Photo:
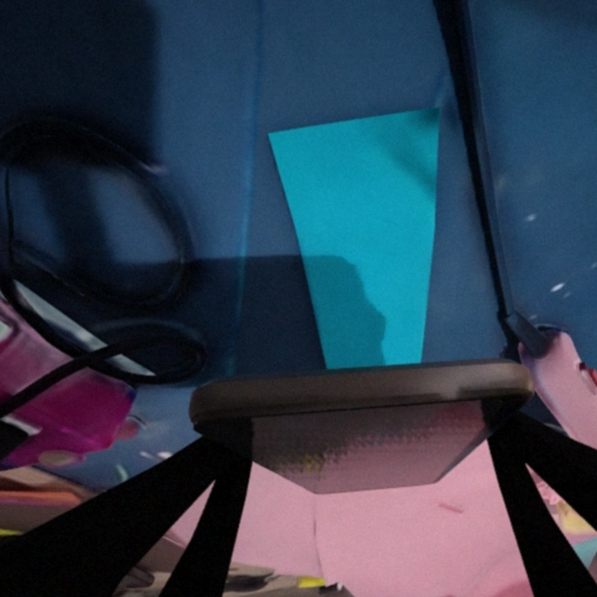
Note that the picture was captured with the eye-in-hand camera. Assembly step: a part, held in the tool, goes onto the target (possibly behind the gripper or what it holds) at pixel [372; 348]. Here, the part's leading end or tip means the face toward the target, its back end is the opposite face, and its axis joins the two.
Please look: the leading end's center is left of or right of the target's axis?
Left

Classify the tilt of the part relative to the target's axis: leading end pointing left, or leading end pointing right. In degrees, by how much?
Left, 0.6°

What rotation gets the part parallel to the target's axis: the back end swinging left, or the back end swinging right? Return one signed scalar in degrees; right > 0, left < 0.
-0.6

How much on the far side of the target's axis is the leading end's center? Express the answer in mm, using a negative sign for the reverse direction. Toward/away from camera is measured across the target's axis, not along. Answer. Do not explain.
8.9

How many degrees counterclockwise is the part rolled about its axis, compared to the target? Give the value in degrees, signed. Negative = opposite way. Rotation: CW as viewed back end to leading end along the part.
-0.7

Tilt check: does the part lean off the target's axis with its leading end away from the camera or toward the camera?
Toward

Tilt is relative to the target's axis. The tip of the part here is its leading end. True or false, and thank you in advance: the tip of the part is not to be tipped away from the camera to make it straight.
False

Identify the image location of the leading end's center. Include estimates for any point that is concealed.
[372, 446]

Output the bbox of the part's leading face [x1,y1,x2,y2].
[182, 350, 537, 480]

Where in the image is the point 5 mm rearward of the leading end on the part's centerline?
[373, 459]

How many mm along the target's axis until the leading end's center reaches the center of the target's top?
49.9 mm

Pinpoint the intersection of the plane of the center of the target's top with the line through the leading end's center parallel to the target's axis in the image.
[368, 360]

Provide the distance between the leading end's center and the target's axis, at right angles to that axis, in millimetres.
9.3 mm
